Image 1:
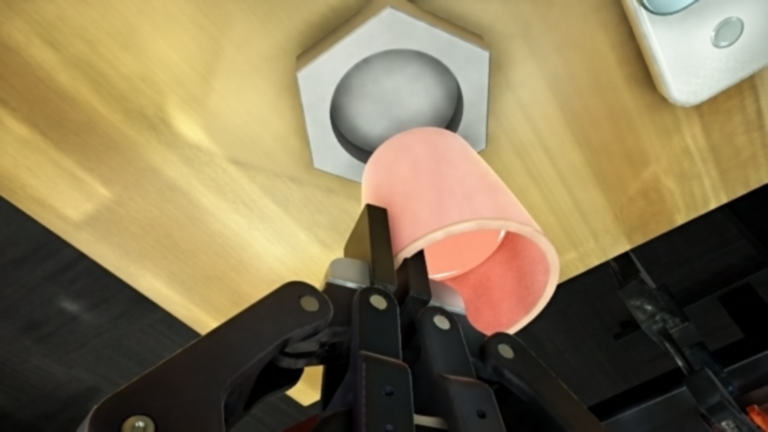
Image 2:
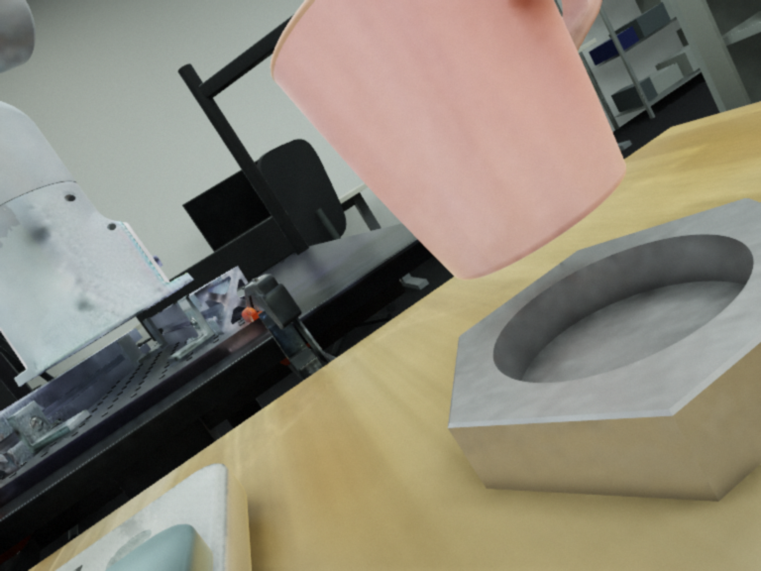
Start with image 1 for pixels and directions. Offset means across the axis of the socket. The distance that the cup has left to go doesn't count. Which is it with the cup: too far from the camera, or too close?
Too far from the camera, 20.3 mm.
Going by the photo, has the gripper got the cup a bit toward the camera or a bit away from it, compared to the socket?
A bit away from the camera, 20.3 mm.
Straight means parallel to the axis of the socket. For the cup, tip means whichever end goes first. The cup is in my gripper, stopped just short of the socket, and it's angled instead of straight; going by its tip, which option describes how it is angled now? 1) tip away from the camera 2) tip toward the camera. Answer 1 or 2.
2
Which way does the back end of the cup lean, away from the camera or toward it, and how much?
Away from the camera, 3.3 degrees.
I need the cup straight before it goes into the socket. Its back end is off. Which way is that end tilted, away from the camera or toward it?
Away from the camera.
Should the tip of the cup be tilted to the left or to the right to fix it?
The tip should be tilted to the right.
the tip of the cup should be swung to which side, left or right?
right
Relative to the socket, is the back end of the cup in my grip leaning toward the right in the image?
Yes
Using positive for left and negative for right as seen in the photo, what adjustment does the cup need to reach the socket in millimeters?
+2.6 mm
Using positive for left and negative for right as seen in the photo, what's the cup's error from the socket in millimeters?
-2.6 mm
